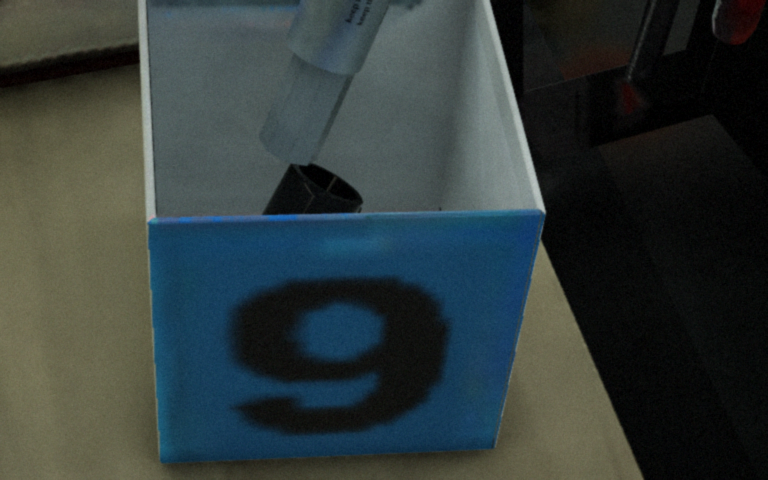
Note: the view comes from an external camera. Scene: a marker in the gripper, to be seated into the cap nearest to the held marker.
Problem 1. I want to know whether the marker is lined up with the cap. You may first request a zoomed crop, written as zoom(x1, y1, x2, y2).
zoom(150, 20, 400, 270)
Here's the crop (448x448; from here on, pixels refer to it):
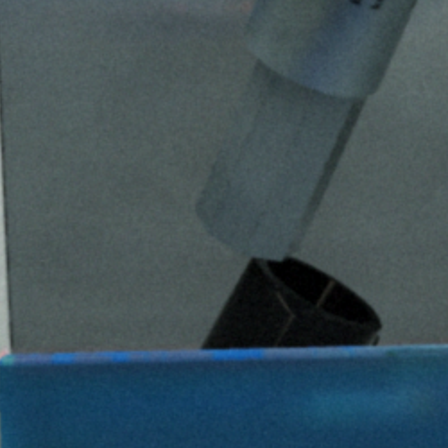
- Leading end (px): (247, 229)
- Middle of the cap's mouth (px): (318, 289)
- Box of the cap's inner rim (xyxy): [266, 257, 369, 322]
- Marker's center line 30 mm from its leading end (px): (322, 54)
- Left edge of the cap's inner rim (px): (266, 259)
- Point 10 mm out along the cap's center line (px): (351, 233)
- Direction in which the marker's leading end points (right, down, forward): [-0.38, 0.79, 0.48]
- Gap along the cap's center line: 4.5 mm
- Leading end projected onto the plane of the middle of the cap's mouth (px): (232, 255)
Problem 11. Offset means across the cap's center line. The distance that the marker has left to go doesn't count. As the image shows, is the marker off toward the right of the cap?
No
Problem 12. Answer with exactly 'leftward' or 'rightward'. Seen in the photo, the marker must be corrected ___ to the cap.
rightward
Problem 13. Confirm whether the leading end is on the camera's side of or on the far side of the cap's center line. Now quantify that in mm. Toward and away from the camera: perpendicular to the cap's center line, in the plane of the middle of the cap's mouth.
Camera's side, 7.8 mm
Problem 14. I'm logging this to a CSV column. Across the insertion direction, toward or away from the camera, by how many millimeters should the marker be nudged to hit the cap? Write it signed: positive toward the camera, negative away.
-7.8
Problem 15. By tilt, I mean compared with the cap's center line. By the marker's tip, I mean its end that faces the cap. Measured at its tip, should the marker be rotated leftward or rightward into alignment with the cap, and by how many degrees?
Leftward, 6°
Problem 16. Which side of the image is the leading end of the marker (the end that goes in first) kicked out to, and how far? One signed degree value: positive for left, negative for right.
-6°
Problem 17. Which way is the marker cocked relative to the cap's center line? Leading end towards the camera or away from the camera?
Away
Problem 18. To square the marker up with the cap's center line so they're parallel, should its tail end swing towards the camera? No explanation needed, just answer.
No
